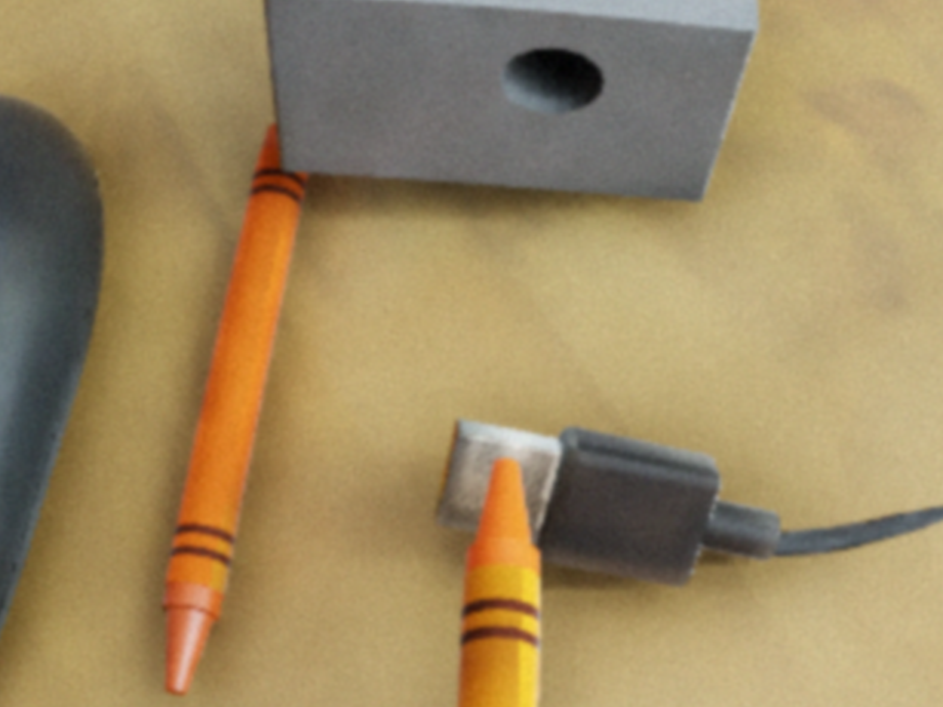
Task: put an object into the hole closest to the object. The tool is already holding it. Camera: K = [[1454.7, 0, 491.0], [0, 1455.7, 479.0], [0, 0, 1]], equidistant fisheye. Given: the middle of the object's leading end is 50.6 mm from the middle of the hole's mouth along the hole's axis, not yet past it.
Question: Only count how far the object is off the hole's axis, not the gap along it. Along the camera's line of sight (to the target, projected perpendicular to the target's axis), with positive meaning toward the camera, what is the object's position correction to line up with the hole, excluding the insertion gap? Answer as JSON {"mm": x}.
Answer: {"mm": 1.8}
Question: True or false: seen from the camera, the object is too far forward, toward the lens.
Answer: False
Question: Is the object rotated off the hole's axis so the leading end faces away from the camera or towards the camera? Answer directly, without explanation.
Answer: Away
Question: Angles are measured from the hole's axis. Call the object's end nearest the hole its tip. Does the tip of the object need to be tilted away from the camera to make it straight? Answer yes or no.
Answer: no
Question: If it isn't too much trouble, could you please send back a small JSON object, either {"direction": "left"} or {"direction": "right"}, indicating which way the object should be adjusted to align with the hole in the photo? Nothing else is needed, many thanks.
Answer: {"direction": "right"}
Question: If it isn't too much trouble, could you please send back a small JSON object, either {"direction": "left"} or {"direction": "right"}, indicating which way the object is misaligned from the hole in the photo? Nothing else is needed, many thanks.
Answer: {"direction": "left"}
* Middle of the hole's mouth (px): (552, 81)
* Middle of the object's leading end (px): (506, 461)
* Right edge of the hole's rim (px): (604, 84)
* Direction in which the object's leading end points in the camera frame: [0.04, -0.88, 0.48]
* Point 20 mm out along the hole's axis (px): (547, 215)
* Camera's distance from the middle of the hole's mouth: 18.1 cm
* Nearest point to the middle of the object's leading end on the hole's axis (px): (538, 455)
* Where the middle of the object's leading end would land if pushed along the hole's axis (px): (524, 89)
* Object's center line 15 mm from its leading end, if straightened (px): (499, 594)
